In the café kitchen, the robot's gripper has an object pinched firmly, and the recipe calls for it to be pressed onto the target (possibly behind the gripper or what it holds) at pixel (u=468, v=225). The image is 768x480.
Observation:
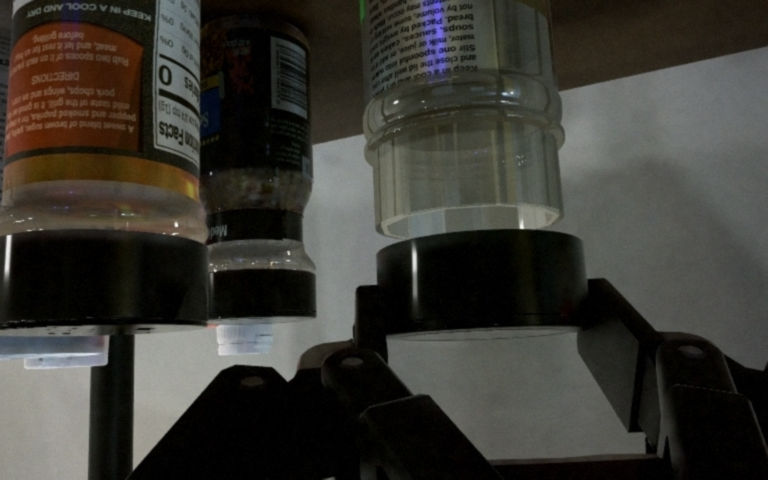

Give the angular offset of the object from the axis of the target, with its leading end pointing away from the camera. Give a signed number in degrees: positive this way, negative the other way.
2
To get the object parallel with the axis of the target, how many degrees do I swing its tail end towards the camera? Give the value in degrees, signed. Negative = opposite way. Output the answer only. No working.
-2
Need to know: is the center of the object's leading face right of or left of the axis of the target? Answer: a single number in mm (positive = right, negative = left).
1.9
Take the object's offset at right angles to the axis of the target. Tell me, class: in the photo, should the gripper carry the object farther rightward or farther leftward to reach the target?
It should carry it farther leftward.
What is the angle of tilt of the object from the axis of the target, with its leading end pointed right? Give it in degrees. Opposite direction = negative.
0
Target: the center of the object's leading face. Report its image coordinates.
[477, 251]
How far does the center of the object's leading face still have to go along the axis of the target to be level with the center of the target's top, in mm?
7.7 mm
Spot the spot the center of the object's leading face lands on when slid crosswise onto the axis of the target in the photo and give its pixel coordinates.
[470, 253]
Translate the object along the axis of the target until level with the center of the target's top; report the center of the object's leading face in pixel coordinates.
[475, 223]
